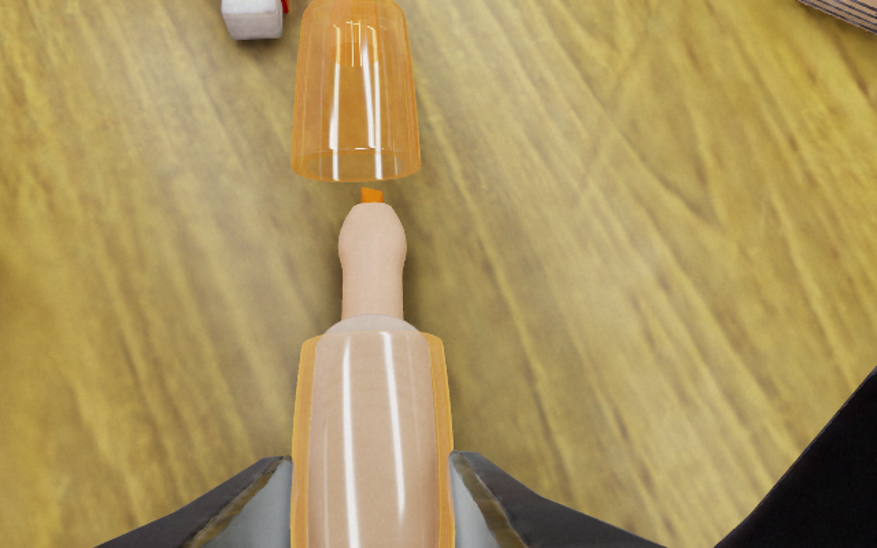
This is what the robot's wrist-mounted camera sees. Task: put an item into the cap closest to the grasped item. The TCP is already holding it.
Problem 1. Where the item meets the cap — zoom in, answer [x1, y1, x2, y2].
[220, 100, 530, 410]
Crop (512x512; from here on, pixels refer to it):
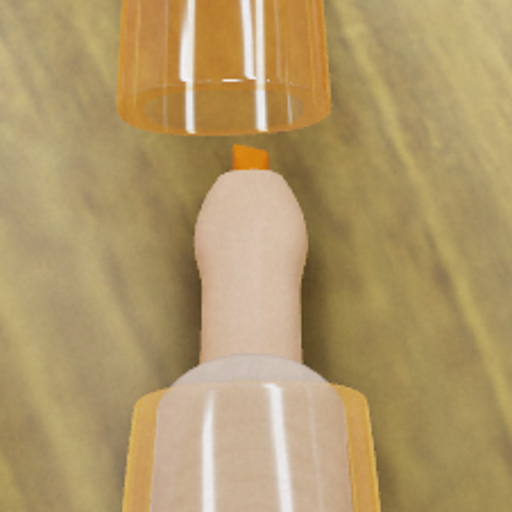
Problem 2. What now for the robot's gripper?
Swing the item's rear end 9.7° away from the camera, pivoting on its leading end. Shift the item 3.0 mm left and 4.0 mm towards the camera. Then push it straight in.
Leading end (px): (250, 145)
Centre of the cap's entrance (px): (224, 110)
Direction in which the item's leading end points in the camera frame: [-0.04, -0.90, 0.44]
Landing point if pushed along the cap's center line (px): (249, 124)
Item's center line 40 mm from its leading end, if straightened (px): (258, 479)
